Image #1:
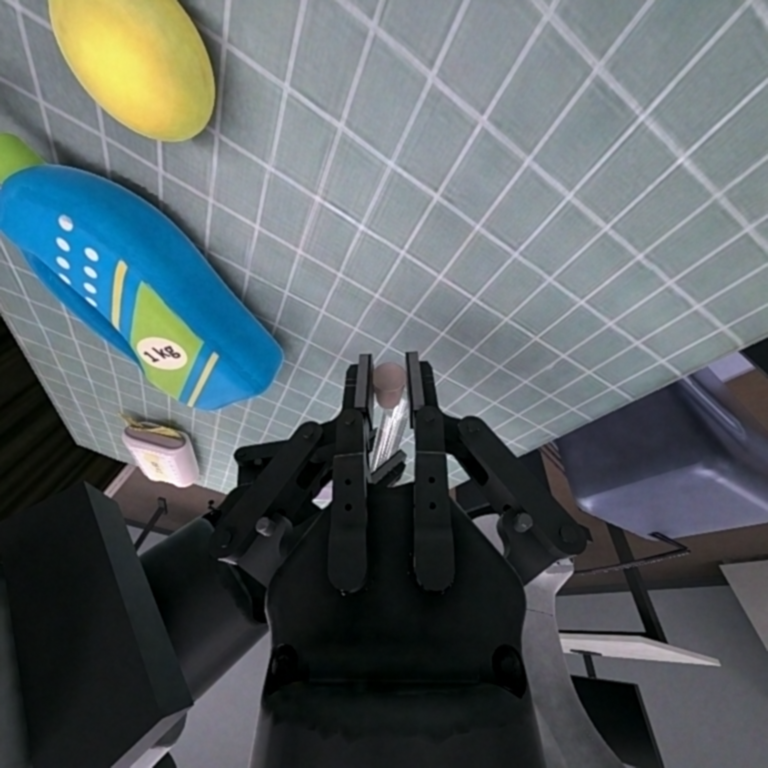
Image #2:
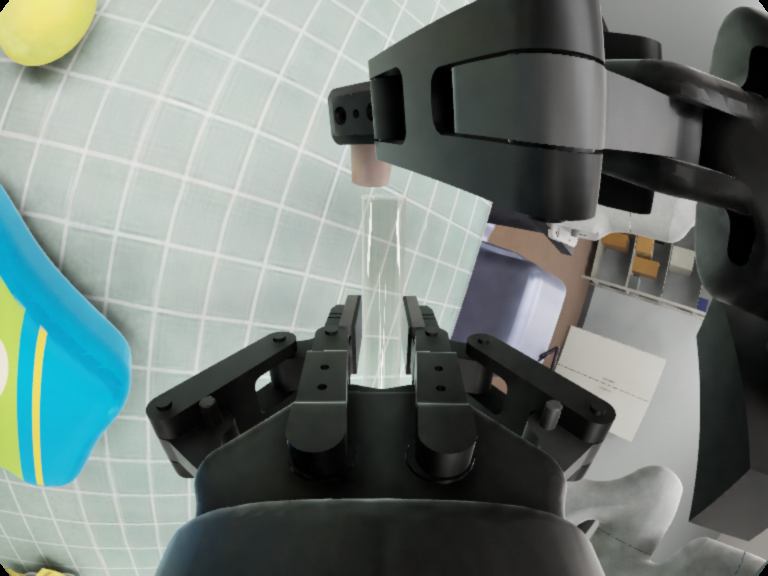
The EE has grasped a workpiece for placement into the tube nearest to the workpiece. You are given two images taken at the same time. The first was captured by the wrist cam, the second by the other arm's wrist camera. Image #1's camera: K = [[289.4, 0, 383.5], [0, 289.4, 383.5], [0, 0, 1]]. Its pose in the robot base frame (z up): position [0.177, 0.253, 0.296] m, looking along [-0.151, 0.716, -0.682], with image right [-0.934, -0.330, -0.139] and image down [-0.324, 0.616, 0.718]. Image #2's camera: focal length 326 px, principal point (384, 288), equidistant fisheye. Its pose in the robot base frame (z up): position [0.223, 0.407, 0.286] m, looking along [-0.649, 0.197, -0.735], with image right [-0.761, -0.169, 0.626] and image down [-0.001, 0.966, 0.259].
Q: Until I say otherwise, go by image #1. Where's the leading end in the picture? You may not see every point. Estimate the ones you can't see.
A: (388, 399)
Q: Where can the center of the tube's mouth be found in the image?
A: (396, 407)
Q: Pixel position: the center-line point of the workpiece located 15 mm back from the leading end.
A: (388, 387)
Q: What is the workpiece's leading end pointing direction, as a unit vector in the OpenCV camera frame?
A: [0.00, 0.51, 0.86]
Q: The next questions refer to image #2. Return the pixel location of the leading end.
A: (370, 182)
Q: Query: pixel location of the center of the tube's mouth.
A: (384, 195)
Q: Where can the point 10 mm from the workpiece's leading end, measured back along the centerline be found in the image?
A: (371, 159)
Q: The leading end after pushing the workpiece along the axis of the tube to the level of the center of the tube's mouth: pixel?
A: (370, 195)
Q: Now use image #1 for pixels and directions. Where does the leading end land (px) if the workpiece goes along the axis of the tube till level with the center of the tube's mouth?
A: (387, 404)
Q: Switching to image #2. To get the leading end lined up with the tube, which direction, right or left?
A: Right
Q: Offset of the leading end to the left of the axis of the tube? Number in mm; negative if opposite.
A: +6
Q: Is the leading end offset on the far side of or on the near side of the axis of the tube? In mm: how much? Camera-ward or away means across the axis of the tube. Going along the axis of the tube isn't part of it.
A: 3 mm to the near side
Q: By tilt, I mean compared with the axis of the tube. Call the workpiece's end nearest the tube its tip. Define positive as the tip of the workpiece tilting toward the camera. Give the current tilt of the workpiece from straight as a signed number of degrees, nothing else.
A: -13.3
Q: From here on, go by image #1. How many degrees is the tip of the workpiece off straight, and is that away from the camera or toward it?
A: 12.9°, away from the camera
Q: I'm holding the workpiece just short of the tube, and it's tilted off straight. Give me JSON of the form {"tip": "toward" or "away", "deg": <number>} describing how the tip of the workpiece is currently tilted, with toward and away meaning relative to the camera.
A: {"tip": "away", "deg": 12.9}
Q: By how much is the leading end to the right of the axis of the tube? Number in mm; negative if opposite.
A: -7
